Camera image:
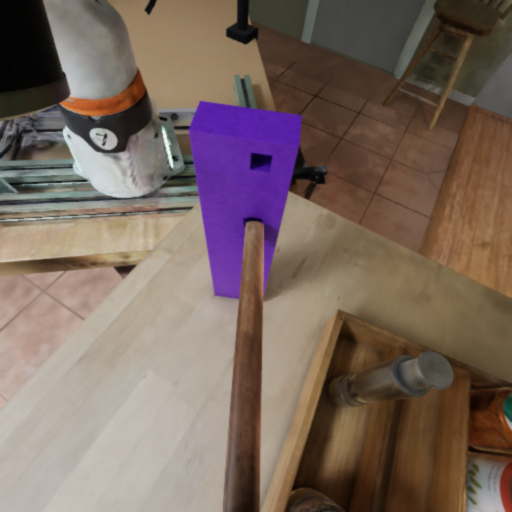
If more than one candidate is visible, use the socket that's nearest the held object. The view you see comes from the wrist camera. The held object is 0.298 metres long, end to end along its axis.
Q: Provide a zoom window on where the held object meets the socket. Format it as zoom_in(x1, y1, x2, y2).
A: zoom_in(190, 190, 290, 290)
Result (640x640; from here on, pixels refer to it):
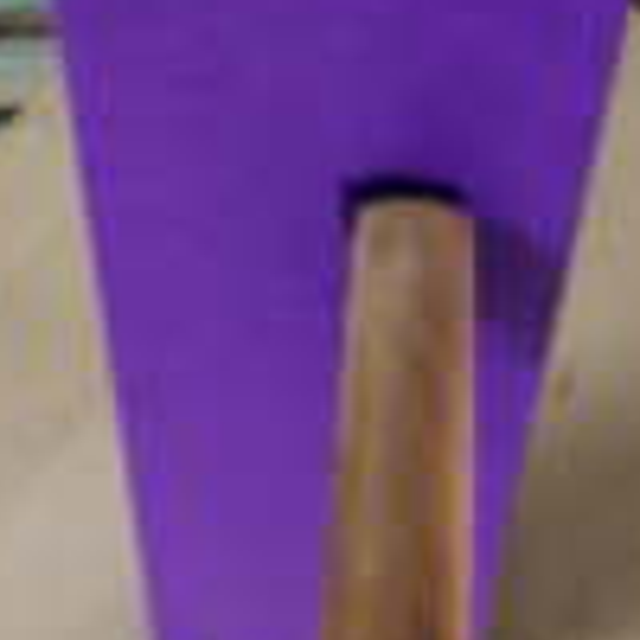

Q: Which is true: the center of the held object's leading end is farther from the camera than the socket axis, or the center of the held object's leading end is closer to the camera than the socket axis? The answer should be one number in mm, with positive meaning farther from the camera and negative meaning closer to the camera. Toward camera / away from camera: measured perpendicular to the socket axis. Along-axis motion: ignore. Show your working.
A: Leading end at (412, 232), socket at (411, 223)
Gap along the axis ≈ 3.1 mm
Pushed straight in, it lands at (415, 211)
Its miss has a component of 13.3 px closer to the camera
Scale that way ≈ 5.27 px/mm
Offset = 13.3 / 5.27 = 2.5 mm
Answer: -2.5

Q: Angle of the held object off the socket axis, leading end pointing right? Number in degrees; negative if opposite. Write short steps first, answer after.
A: Leading end at (412, 232)
30 mm back along its center line: (400, 463)
If it were straight, that would be at (374, 461)
The difference has a component of 26.8 px right
At about 9.55 px/mm, that's 26.8 / 9.55 = 2.8 mm
Its rear end leans asin(2.8 / 30) = 5° that way, so its leading end points left
Answer: -5

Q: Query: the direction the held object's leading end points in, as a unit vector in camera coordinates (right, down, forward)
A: [0.04, -0.86, 0.51]

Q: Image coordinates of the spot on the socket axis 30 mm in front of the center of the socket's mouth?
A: (373, 446)
